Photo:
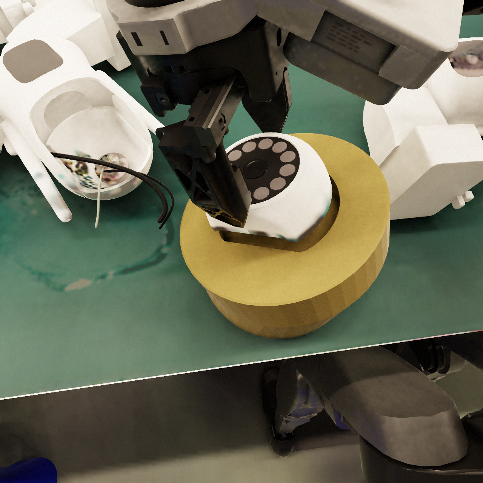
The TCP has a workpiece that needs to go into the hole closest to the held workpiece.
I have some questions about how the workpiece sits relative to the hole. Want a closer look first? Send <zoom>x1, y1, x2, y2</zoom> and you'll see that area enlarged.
<zoom>170, 100, 390, 320</zoom>
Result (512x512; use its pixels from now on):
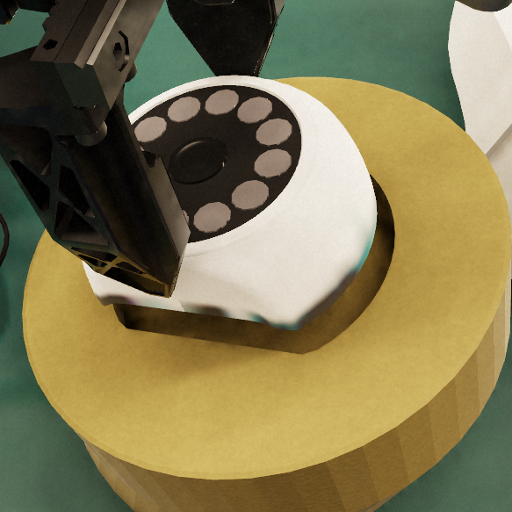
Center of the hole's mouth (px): (245, 248)
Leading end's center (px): (227, 230)
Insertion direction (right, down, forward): [0.32, 0.54, 0.78]
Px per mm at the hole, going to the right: 3.5
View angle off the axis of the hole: 41 deg
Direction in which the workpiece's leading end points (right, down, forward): [0.32, 0.52, 0.79]
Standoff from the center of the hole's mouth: 8 mm
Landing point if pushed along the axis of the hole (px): (234, 249)
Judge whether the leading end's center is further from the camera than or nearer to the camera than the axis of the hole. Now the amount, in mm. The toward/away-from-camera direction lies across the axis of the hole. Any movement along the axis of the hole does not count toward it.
Further, 1 mm
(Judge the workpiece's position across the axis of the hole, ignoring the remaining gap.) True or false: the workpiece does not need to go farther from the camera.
True
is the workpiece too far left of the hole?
yes
